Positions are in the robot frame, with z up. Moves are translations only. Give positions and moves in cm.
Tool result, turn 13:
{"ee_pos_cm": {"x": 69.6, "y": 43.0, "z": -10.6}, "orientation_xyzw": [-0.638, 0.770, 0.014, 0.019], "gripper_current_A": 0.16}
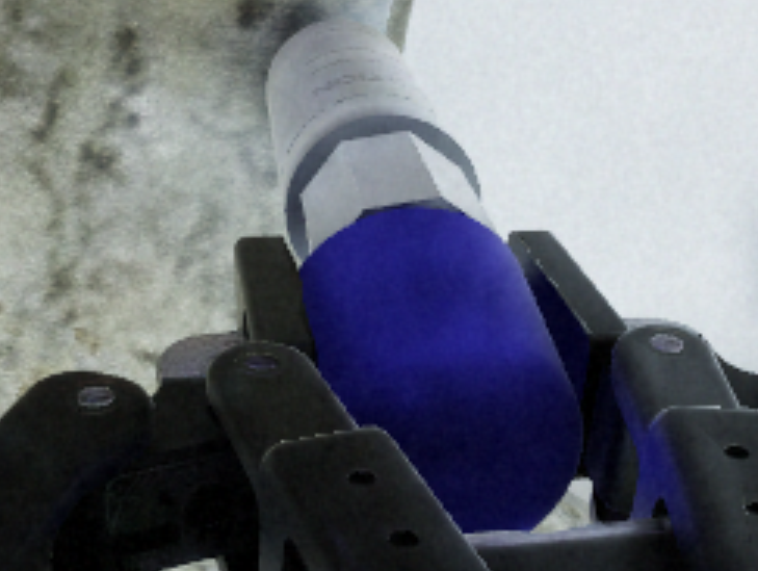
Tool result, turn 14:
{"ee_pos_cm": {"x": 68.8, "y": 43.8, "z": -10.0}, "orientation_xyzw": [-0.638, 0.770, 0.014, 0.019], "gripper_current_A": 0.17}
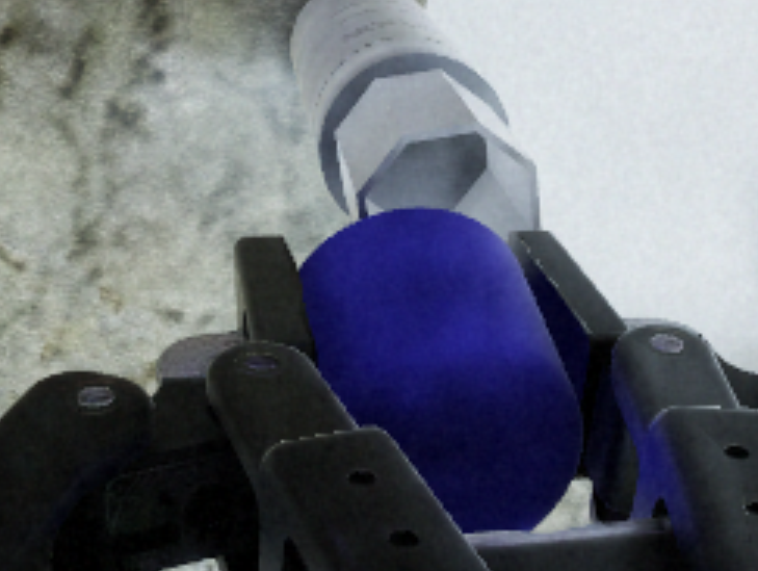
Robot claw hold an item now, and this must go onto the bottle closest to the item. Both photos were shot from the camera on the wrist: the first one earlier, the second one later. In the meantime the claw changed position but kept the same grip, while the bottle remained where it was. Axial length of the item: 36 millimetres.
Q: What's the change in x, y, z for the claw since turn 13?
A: {"x": -0.8, "y": 0.8, "z": 0.6}
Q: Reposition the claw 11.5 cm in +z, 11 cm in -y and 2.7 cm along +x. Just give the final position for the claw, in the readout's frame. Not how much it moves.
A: {"x": 71.5, "y": 32.8, "z": 1.5}
